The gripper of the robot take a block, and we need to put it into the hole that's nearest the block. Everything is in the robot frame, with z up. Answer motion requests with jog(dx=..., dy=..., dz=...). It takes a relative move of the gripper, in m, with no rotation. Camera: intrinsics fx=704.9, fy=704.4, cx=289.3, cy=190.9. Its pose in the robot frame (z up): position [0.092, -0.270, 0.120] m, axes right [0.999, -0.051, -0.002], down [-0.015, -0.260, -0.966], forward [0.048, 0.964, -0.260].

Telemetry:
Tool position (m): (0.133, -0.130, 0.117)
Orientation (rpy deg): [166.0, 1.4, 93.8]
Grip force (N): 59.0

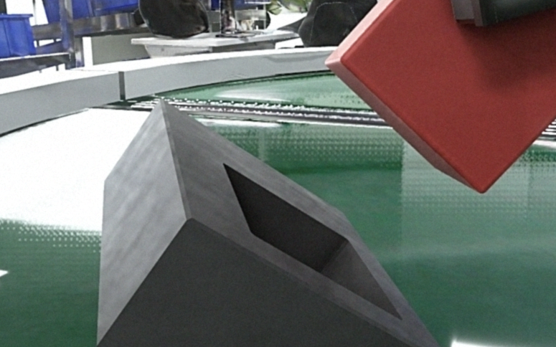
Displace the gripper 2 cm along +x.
jog(dx=0.020, dy=0.000, dz=0.000)
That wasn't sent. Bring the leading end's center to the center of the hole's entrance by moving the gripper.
jog(dx=-0.017, dy=0.000, dz=-0.023)
